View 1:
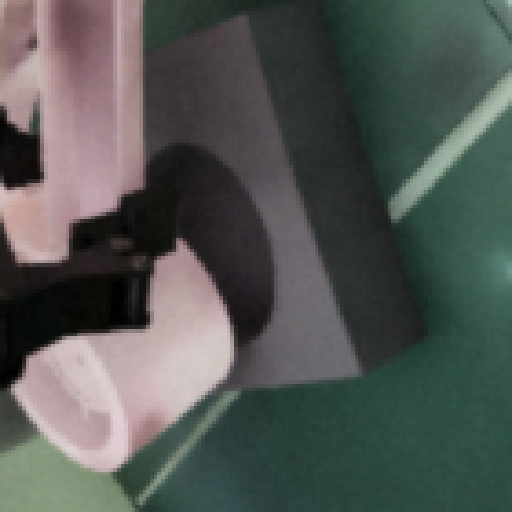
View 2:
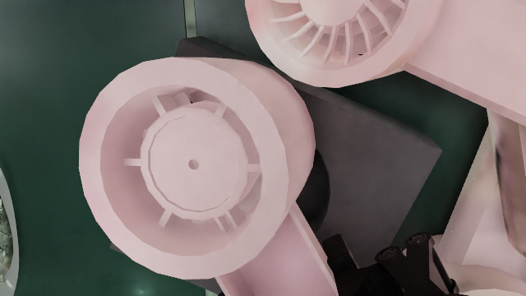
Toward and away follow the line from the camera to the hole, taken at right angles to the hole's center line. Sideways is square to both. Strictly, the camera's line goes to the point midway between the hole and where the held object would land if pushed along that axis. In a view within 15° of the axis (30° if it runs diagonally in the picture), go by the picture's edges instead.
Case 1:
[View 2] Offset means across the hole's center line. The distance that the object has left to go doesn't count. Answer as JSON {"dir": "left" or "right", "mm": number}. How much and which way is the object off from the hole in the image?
{"dir": "left", "mm": 13.6}

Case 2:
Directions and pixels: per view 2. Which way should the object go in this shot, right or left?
It should go right.

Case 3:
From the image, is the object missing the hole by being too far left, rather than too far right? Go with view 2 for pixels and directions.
Yes

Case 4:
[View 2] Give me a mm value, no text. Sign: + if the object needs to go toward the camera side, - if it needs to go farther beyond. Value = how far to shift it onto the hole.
-17.6

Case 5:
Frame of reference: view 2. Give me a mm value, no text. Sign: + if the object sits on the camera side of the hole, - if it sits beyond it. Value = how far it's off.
17.6

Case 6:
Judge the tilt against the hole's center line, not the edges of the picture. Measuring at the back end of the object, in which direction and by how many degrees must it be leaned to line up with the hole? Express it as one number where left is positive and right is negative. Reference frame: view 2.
-9°

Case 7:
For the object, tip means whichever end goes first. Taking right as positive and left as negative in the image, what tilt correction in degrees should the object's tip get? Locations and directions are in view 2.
-9°

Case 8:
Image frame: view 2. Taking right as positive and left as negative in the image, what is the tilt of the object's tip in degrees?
9°
